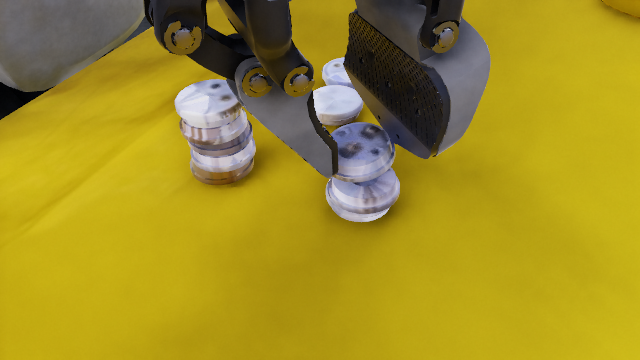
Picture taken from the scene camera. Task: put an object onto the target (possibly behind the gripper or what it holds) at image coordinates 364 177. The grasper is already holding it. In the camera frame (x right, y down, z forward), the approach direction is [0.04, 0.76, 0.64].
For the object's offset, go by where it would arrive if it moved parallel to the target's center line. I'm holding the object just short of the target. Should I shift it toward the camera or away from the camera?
I should shift it toward the camera.
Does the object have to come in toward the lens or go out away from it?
in
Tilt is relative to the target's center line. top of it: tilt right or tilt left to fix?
right
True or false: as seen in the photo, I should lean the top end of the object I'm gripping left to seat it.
False
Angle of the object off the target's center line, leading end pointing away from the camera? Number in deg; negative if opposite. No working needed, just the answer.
+6
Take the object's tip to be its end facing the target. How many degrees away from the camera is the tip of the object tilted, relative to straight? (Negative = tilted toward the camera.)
6°
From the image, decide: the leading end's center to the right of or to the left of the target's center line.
left
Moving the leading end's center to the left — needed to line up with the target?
no
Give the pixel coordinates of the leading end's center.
[358, 157]
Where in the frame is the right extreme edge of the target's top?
[396, 177]
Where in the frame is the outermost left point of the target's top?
[332, 177]
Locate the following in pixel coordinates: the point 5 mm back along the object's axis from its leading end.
[357, 146]
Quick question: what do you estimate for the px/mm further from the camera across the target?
1.8
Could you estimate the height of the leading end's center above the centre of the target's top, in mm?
7.7 mm
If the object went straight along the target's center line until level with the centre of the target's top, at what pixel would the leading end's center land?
[358, 173]
